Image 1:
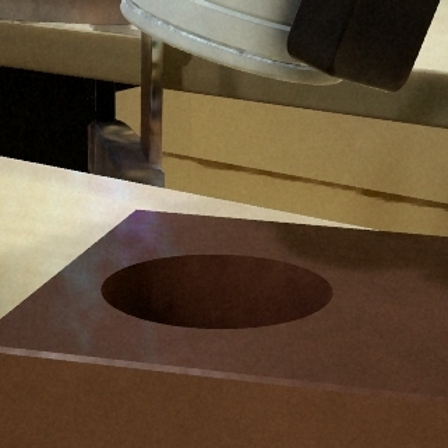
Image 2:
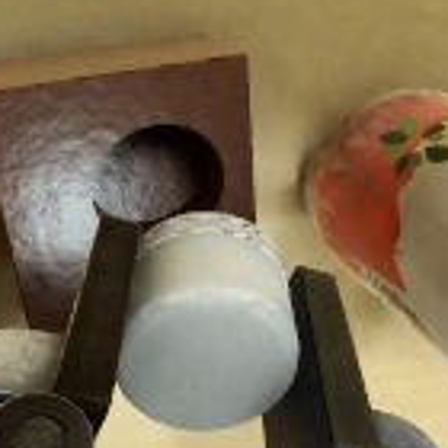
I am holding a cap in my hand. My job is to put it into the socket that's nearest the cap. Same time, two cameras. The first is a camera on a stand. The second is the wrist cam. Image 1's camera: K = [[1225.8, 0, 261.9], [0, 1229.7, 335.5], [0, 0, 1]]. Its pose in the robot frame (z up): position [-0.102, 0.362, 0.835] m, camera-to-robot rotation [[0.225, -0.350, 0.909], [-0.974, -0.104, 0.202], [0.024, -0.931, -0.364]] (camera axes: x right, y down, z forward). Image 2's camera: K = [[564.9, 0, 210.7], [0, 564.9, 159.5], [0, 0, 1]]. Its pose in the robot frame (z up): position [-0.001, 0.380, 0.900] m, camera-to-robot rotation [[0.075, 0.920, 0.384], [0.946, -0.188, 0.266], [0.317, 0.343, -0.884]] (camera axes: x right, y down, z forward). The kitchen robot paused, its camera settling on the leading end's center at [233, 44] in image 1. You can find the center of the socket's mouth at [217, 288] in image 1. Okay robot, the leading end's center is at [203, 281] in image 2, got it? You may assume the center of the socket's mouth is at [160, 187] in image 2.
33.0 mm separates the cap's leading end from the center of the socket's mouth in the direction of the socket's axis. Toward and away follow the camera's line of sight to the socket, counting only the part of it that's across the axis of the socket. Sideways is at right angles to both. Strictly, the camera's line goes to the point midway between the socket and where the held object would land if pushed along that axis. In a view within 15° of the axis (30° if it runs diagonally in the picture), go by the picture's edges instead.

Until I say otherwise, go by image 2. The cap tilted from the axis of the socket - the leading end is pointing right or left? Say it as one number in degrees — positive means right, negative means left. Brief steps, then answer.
Leading end at [203, 281]
20 mm back along its center line: [207, 354]
If it were straight, that would be at [240, 347]
The difference has a component of 32.1 px left
At about 6.28 px/mm, that's 32.1 / 6.28 = 5.1 mm
Its tail end leans asin(5.1 / 20) = 15° that way, so its leading end points right
Answer: 15

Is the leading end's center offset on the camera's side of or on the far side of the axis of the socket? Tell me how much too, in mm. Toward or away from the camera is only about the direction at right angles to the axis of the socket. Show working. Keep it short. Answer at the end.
Image 2: leading end at [203, 281], socket at [160, 187]
Image 1: leading end at [233, 44], socket at [217, 288]
Let g be the gap along the axis, d the offset away from image 2's camera, and s the offset to the right in image 2
s ≈ -2.4 mm
In image 2 it looks 19.7 mm out along the axis: 0.45 g + 0.89 d + 0.02 s = 19.7
In image 1 it looks 33.0 mm out along the axis: 0.94 g + 0.33 d - 0.04 s = 33.0
Solving: g = 33.1 mm, d = 5.5 mm
Answer: far side, 5.5 mm
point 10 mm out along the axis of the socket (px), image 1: [218, 219]
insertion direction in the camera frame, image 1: [-0.02, 0.93, 0.36]
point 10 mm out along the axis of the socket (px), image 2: [171, 205]
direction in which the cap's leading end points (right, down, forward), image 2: [-0.05, -0.39, 0.92]
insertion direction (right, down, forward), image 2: [-0.32, -0.34, 0.88]
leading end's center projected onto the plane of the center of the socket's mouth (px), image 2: [162, 209]
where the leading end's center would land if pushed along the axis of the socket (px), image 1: [229, 275]

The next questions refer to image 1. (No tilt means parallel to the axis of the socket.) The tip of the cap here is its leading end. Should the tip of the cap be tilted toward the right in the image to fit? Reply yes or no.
yes

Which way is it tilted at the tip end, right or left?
left
